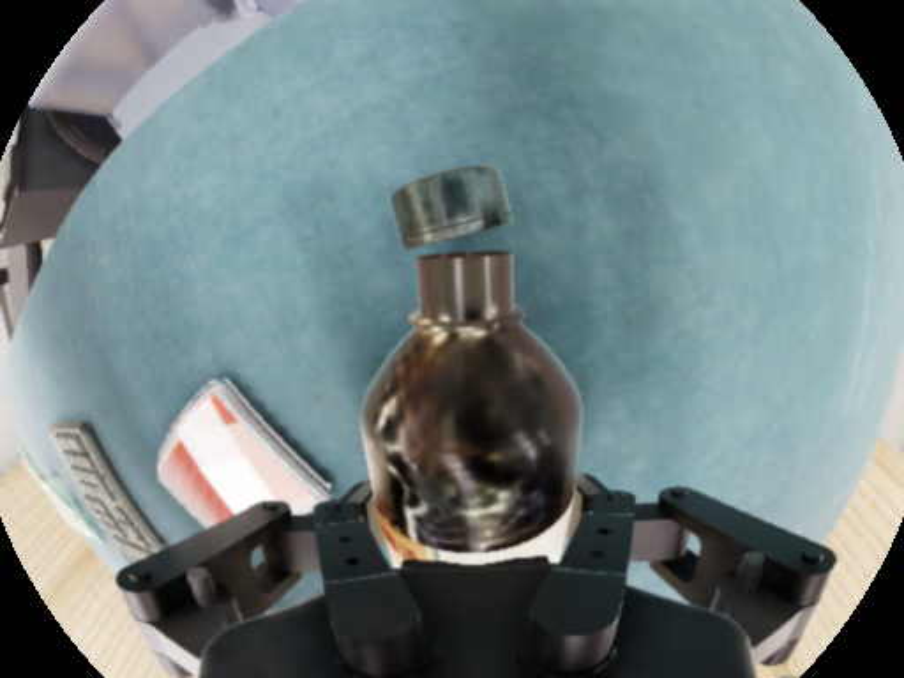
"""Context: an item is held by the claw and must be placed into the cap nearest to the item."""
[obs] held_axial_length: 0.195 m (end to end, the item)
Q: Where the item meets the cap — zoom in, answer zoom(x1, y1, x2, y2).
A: zoom(290, 170, 650, 530)
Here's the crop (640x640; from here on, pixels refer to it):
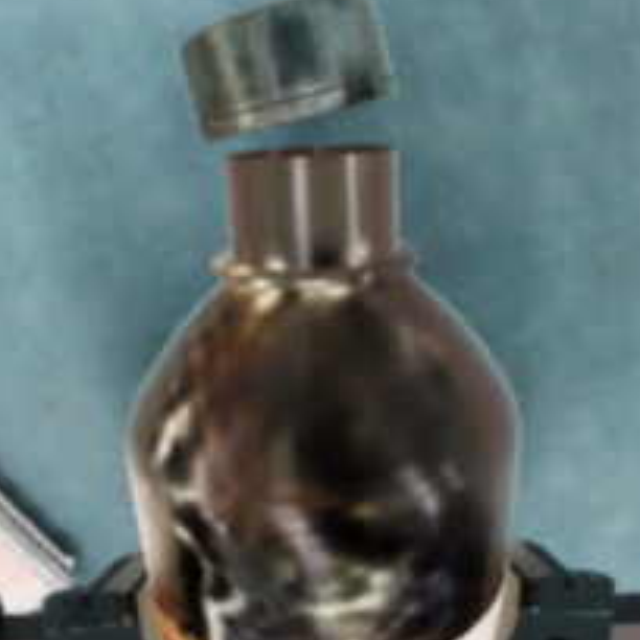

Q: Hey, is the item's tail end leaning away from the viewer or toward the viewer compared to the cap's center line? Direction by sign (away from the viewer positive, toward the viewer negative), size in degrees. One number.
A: 0

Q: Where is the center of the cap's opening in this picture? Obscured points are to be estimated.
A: (299, 119)

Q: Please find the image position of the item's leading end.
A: (309, 150)

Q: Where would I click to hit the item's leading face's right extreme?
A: (395, 147)

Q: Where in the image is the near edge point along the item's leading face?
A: (311, 156)

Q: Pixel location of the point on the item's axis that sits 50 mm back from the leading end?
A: (323, 451)

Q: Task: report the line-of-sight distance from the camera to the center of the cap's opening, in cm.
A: 8.9 cm

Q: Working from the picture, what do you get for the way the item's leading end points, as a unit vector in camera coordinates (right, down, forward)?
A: [-0.06, -0.95, -0.30]

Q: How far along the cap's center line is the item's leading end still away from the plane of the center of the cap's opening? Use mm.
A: 4.8 mm

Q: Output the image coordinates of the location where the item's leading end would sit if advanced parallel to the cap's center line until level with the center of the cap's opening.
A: (301, 118)
